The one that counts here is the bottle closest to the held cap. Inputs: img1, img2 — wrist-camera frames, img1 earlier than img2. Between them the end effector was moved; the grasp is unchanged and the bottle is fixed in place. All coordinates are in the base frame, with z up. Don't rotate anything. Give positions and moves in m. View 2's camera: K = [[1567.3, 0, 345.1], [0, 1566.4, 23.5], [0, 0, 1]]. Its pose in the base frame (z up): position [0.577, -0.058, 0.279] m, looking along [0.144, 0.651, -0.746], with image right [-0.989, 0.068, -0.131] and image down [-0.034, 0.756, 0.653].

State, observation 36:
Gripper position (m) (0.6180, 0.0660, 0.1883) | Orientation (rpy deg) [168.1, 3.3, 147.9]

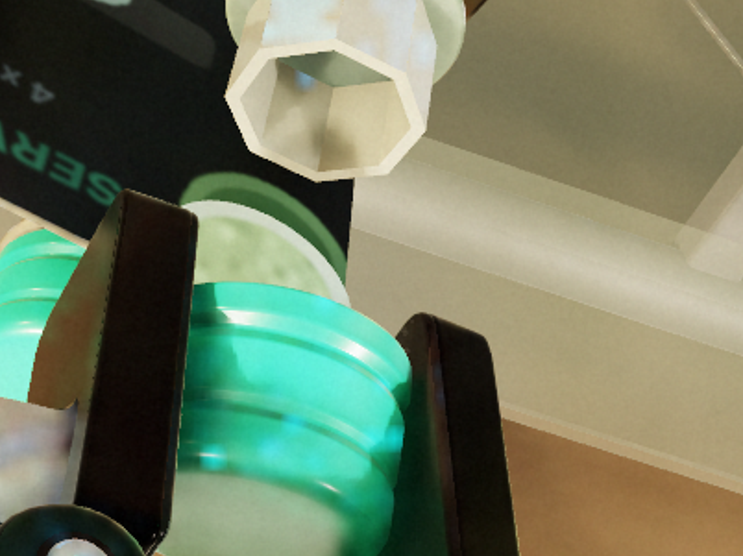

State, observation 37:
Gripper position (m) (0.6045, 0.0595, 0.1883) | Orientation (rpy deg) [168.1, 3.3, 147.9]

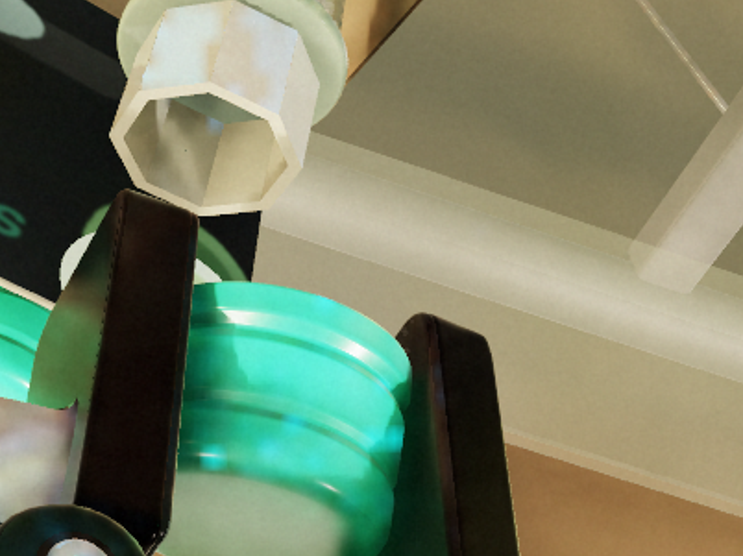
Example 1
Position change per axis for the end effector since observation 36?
(-0.0135, -0.0065, 0.0000)
